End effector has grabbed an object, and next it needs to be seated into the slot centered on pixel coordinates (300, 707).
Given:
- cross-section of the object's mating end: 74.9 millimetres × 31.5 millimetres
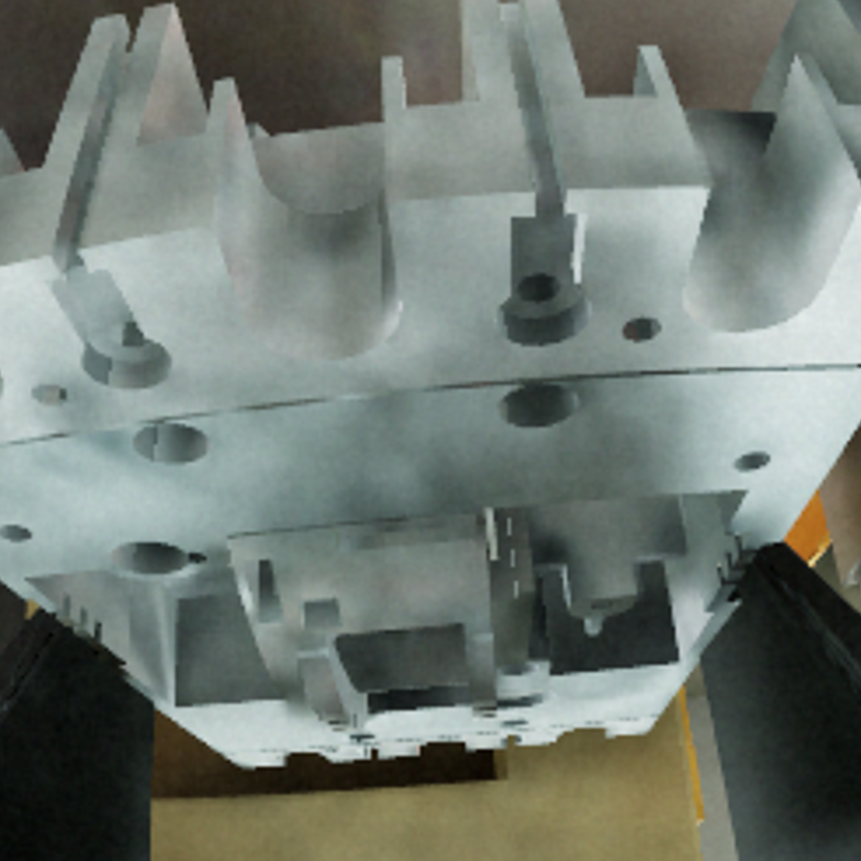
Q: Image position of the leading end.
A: (436, 671)

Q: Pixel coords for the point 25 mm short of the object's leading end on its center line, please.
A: (426, 627)

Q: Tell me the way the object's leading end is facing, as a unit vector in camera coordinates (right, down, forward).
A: [0.00, 0.35, 0.94]

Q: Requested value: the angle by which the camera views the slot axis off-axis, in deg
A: 14

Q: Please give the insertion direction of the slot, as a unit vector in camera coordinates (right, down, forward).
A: [-0.12, 0.33, 0.94]

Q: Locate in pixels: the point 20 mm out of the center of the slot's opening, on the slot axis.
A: (290, 680)

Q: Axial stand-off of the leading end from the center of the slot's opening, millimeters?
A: Can't tell exactly when looking along the axis: probably 0 to 12 mm. A side view would settle it.

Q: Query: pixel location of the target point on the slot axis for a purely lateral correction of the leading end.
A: (297, 700)

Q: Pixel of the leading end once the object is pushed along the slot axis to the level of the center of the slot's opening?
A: (434, 679)

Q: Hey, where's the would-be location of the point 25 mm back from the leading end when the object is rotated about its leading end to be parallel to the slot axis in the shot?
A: (445, 629)

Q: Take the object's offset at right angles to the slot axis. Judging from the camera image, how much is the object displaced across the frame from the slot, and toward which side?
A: 25.4 mm toward the right

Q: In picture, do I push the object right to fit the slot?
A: No

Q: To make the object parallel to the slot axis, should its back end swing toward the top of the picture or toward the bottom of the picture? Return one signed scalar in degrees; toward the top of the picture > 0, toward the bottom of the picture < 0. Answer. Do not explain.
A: -1

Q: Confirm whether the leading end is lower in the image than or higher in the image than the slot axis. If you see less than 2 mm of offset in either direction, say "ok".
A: higher

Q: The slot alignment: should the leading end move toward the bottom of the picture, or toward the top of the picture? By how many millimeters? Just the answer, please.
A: 6.5 mm down

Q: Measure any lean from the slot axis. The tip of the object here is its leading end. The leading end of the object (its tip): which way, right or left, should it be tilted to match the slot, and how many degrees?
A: Left, 7°

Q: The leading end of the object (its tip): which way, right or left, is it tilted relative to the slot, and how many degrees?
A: Right, 7°
